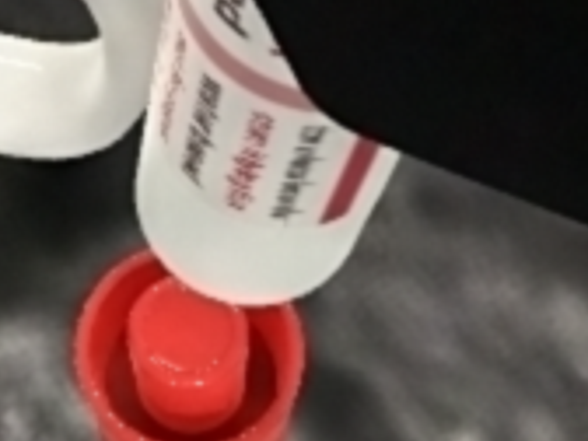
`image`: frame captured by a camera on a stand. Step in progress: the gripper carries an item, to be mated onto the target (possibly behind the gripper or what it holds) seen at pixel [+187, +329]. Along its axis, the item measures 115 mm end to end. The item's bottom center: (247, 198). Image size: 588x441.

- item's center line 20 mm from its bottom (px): (280, 100)
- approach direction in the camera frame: [0.09, 0.48, 0.87]
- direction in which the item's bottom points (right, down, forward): [-0.01, 0.43, 0.90]
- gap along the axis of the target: 14.1 mm
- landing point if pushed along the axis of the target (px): (246, 263)
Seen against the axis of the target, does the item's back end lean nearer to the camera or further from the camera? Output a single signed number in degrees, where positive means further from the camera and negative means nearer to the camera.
-2.8
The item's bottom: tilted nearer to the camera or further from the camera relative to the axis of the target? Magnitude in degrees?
further, 2.8°
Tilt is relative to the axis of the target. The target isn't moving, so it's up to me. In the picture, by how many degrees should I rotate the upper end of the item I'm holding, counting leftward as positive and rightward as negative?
5.7°
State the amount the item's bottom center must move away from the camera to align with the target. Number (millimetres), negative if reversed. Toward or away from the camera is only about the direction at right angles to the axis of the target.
-5.5
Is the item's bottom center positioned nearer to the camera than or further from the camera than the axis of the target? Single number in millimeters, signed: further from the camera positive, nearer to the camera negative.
5.5
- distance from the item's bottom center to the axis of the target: 7.3 mm
